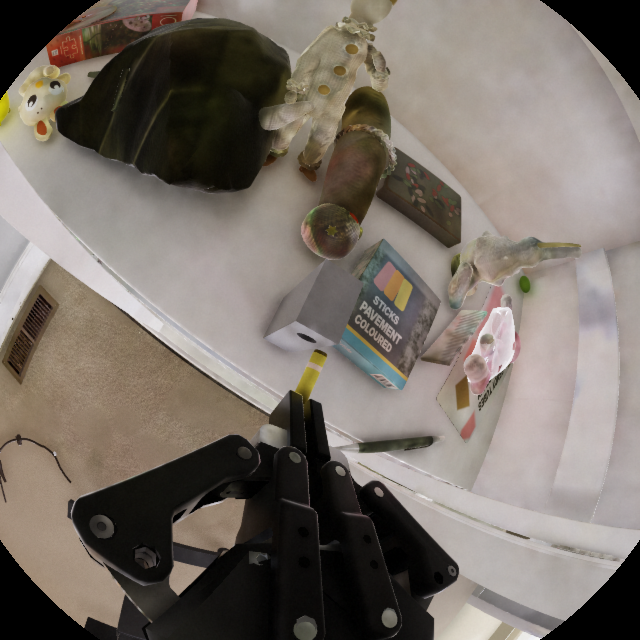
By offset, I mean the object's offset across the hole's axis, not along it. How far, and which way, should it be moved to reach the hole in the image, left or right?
10.0 mm left

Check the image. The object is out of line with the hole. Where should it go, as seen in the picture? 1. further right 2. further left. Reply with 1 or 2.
2

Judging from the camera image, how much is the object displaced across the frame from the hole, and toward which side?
10.0 mm toward the right
